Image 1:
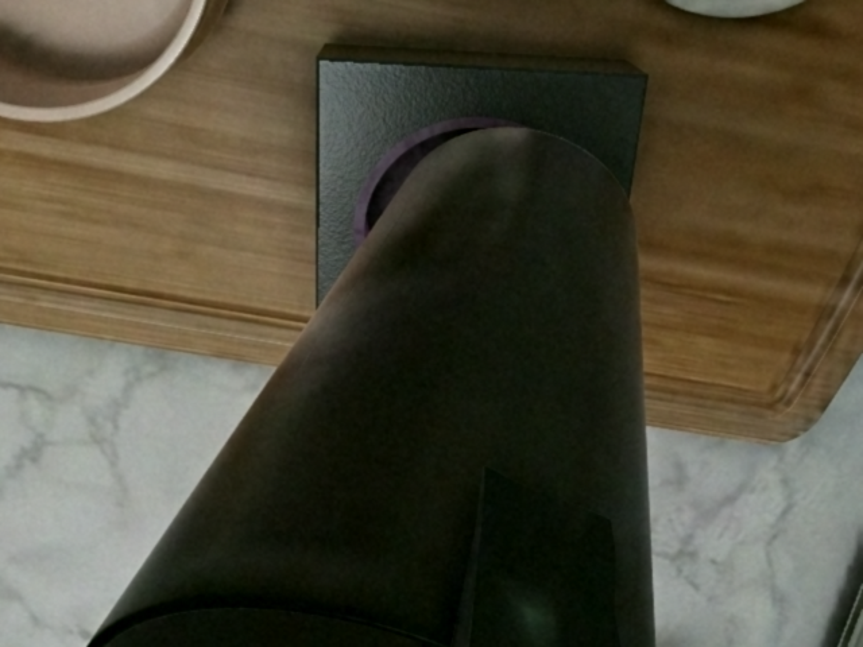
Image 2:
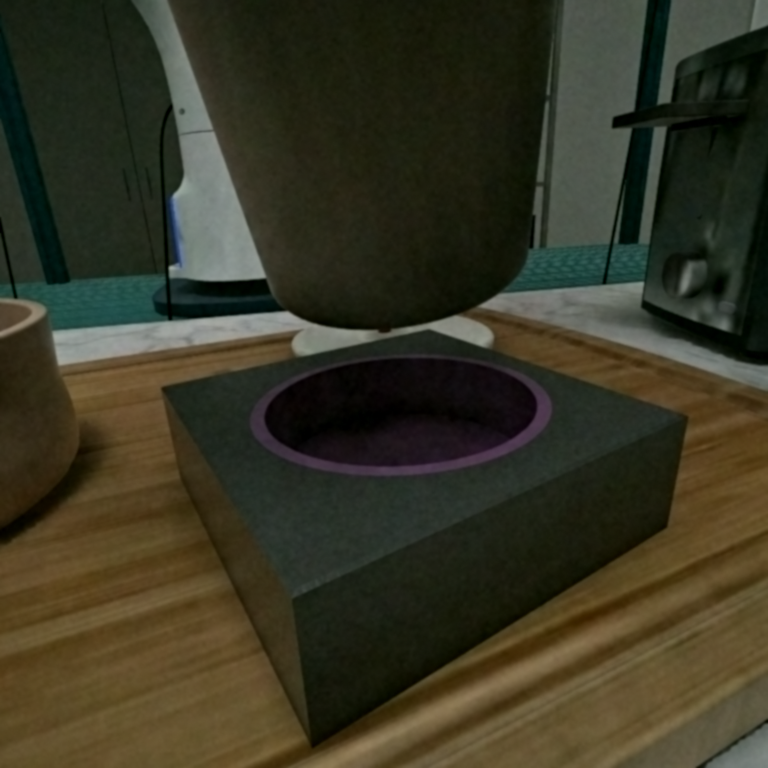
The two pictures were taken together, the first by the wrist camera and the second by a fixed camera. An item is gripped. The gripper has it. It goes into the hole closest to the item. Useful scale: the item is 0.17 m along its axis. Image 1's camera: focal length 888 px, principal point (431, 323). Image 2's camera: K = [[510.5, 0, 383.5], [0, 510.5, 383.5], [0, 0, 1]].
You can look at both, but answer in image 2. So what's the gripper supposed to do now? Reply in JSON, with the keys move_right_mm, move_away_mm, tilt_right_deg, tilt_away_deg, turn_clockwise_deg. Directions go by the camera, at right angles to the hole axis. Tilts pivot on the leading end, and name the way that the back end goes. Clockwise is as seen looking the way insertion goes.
{"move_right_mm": -0.4, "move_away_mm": -15.1, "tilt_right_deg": 5, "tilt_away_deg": 18, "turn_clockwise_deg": 0}
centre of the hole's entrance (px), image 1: (474, 233)
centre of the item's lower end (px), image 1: (514, 232)
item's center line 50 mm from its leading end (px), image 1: (485, 328)
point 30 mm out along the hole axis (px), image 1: (481, 263)
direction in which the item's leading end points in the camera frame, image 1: [0.22, -0.58, 0.79]
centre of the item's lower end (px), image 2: (398, 264)
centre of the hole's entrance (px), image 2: (400, 399)
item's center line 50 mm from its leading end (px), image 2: (374, 58)
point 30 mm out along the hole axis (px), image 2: (397, 293)
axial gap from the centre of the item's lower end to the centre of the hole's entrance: 35 mm
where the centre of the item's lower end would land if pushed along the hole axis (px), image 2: (401, 380)
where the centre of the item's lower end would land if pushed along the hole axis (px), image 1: (503, 199)
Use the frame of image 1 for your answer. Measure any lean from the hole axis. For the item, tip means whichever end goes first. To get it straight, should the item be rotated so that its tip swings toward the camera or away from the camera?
Away from the camera
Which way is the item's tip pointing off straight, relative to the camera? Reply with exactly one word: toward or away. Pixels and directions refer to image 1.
toward
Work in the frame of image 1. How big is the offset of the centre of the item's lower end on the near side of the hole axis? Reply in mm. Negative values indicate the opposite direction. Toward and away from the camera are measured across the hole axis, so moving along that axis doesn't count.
9
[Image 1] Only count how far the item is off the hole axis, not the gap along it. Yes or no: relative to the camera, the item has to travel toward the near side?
No
